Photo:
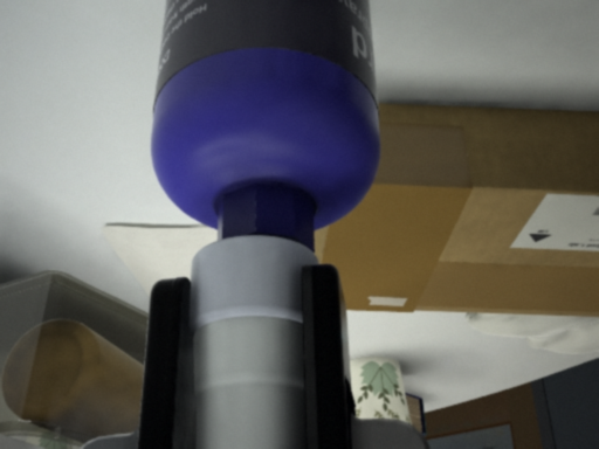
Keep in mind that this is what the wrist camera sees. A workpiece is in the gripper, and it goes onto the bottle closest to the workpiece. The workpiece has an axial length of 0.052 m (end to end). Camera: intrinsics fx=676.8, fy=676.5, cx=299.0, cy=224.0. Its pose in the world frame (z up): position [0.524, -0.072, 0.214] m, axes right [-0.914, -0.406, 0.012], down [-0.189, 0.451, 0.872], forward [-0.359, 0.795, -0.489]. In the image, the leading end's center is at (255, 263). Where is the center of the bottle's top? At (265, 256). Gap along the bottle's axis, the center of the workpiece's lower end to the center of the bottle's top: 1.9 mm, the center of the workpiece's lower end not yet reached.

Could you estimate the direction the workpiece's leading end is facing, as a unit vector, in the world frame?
[0.02, -0.01, -1.00]
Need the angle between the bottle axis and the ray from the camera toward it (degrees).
63°
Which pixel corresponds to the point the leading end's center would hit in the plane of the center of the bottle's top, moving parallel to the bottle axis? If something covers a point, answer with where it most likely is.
(255, 255)
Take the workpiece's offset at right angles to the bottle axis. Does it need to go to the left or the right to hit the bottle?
right
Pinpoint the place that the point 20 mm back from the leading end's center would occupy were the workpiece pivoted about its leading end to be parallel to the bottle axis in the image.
(253, 362)
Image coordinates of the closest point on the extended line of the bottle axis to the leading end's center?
(265, 264)
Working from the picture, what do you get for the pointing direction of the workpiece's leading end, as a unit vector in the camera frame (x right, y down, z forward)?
[-0.02, -0.88, 0.47]
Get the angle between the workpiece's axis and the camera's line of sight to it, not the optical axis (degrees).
65°
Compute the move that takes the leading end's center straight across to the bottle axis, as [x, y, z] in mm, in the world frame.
[-1.9, -0.3, 0.0]
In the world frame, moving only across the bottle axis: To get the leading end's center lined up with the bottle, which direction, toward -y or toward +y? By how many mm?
-y, 0.3 mm
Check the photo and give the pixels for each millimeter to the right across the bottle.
5.0
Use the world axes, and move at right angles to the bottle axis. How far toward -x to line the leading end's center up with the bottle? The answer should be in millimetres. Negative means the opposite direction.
1.9
